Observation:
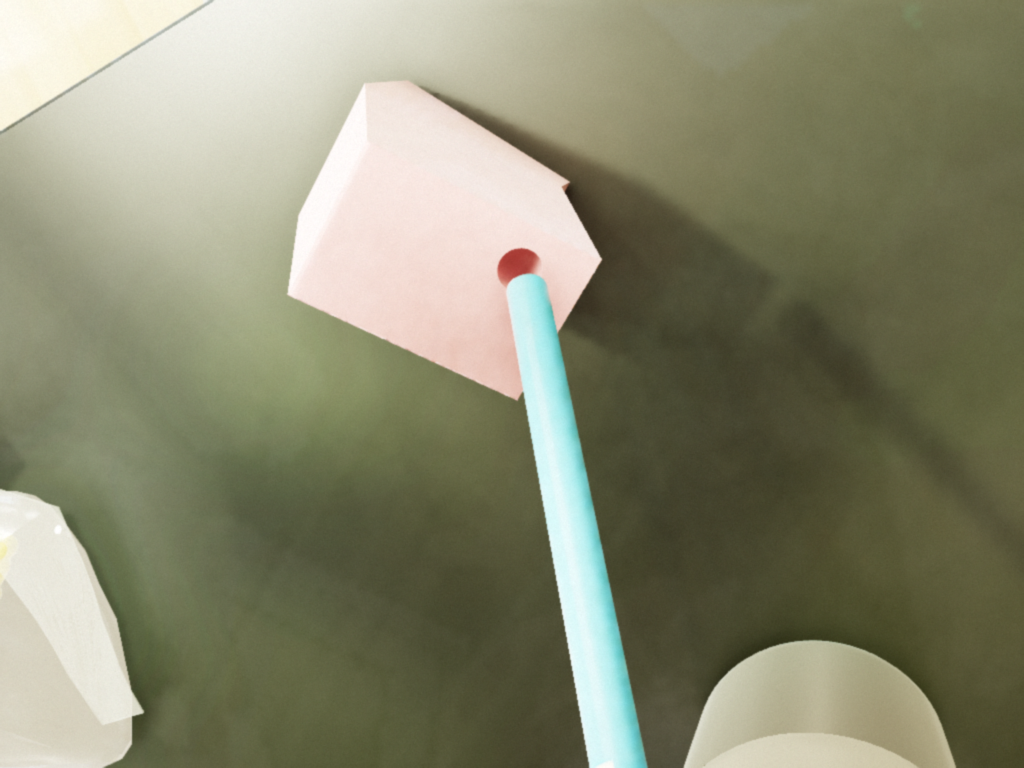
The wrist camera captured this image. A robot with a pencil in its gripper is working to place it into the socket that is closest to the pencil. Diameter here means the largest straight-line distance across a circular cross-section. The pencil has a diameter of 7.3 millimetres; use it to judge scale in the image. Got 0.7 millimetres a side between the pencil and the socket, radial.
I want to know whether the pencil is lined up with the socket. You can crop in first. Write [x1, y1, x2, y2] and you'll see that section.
[360, 160, 660, 460]
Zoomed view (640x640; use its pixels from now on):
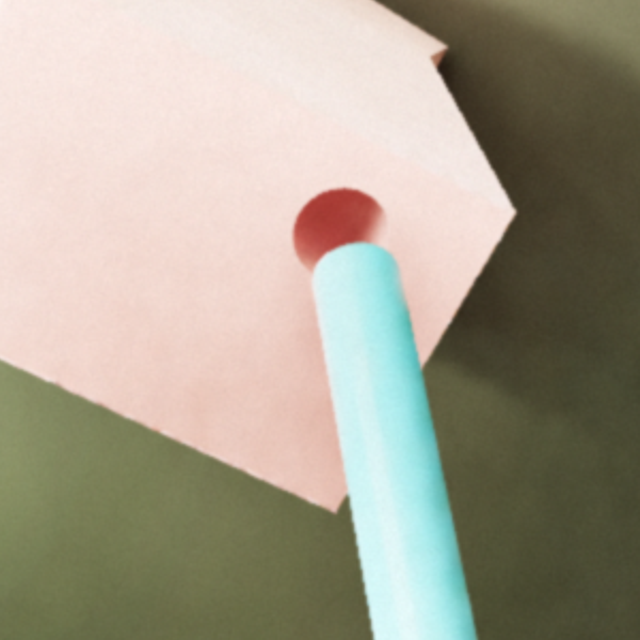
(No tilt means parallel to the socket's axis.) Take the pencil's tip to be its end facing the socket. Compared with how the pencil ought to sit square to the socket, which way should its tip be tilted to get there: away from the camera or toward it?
Away from the camera
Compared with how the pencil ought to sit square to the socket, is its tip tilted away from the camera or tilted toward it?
Toward it
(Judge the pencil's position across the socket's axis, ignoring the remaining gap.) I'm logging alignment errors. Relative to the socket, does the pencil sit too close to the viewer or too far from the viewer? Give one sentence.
It sits too close to the viewer.
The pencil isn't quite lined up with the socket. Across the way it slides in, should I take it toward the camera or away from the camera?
away
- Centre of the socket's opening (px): [341, 234]
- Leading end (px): [354, 268]
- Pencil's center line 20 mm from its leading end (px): [390, 453]
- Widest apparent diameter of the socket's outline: 99 px
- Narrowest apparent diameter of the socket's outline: 92 px
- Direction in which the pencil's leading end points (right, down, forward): [-0.13, -0.76, 0.64]
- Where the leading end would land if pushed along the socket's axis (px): [330, 201]
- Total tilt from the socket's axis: 25°
